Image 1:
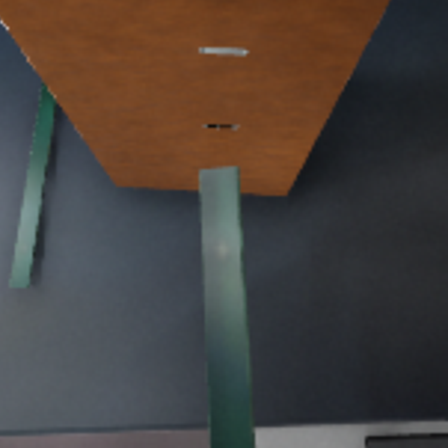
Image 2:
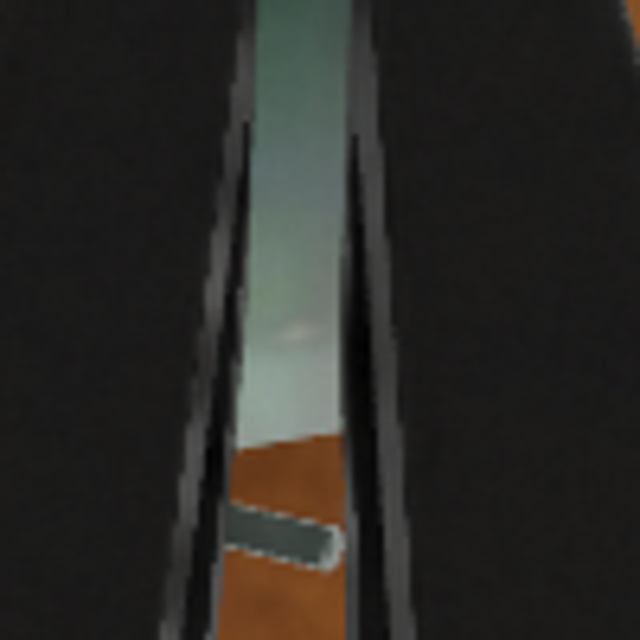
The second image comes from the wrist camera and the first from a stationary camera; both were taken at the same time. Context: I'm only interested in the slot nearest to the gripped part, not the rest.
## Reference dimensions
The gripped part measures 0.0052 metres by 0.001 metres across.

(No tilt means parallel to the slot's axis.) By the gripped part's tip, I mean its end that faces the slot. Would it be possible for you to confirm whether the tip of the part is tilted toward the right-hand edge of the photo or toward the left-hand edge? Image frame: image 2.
It is tilted toward the right-hand edge.
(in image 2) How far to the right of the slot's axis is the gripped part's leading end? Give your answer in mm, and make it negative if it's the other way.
0
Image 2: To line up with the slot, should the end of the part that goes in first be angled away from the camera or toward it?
away
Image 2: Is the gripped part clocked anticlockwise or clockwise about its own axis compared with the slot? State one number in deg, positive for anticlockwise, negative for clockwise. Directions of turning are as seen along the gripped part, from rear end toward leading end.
+23
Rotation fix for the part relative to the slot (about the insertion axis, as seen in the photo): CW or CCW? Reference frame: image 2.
CW
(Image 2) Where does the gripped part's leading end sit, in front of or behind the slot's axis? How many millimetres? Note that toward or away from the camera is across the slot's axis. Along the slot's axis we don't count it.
0 mm
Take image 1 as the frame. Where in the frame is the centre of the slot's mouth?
x=223, y=51
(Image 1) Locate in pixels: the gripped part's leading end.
x=219, y=168
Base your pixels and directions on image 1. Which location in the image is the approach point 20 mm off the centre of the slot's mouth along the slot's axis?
x=216, y=200
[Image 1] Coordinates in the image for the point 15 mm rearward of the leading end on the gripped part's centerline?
x=225, y=300
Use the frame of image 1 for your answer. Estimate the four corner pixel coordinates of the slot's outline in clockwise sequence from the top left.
x=202, y=47, x=245, y=49, x=244, y=54, x=202, y=52
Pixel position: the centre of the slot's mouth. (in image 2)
x=263, y=533
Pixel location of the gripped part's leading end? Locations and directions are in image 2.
x=293, y=427
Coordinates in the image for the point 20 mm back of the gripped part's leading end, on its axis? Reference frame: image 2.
x=303, y=189
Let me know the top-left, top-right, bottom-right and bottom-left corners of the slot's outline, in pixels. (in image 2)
x=197, y=497, x=337, y=530, x=329, y=569, x=188, y=536
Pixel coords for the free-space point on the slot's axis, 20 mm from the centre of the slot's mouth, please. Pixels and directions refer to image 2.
x=305, y=396
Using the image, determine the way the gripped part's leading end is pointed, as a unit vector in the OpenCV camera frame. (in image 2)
[-0.01, 0.47, 0.88]
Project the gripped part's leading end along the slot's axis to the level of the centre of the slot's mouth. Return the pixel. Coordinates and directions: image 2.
x=260, y=535
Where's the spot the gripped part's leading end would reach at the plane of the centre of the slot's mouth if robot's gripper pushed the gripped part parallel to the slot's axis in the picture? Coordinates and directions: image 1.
x=224, y=50
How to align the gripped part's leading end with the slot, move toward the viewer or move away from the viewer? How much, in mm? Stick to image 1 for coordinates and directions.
0 mm
